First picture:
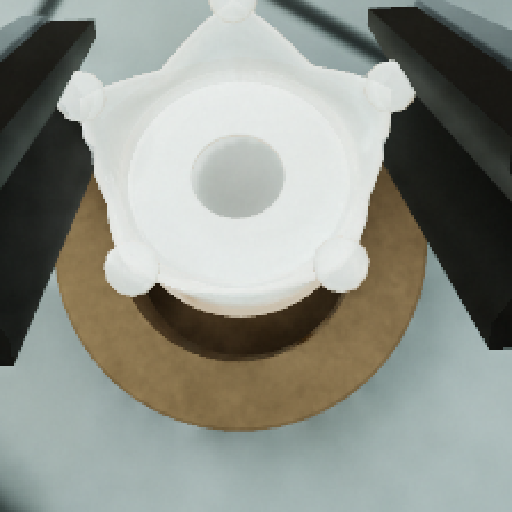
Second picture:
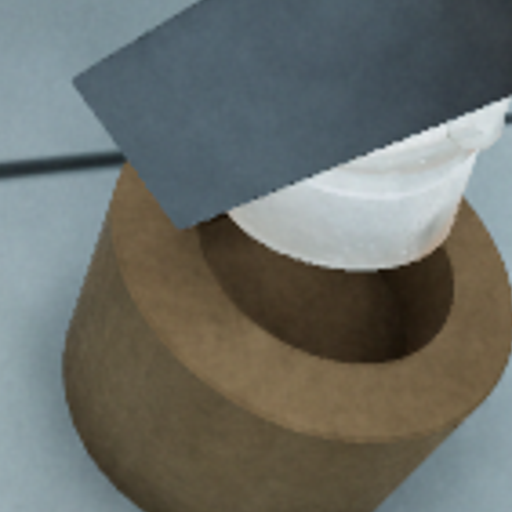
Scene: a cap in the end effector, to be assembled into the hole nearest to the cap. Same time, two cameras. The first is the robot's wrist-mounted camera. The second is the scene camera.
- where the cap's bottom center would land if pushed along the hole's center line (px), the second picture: (315, 225)
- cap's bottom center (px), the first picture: (240, 210)
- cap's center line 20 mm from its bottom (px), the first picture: (236, 162)
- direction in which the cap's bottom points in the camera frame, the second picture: [-0.23, 0.76, 0.61]
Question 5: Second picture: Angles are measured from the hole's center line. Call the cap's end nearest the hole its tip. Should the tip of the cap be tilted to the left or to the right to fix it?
The tip should be tilted to the left.
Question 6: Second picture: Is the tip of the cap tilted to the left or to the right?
The tip is tilted to the right.
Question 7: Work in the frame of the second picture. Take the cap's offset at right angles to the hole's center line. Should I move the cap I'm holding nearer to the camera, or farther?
I should move it nearer.
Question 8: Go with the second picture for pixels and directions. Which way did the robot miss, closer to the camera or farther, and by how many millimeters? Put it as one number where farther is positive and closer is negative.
+1.9 mm
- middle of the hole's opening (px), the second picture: (333, 245)
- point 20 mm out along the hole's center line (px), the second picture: (383, 164)
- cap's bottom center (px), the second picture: (336, 188)
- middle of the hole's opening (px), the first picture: (236, 239)
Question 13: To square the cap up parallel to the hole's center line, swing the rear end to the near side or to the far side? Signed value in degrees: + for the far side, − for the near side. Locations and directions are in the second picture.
-3.4
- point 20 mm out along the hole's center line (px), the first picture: (226, 229)
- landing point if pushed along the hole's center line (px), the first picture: (244, 216)
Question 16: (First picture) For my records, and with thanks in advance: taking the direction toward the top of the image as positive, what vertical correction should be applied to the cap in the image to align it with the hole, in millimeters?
-4.4 mm
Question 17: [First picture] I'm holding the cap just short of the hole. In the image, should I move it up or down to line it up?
down
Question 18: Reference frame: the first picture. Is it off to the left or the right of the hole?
right
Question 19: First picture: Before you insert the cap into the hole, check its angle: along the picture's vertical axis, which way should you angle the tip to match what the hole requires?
Up
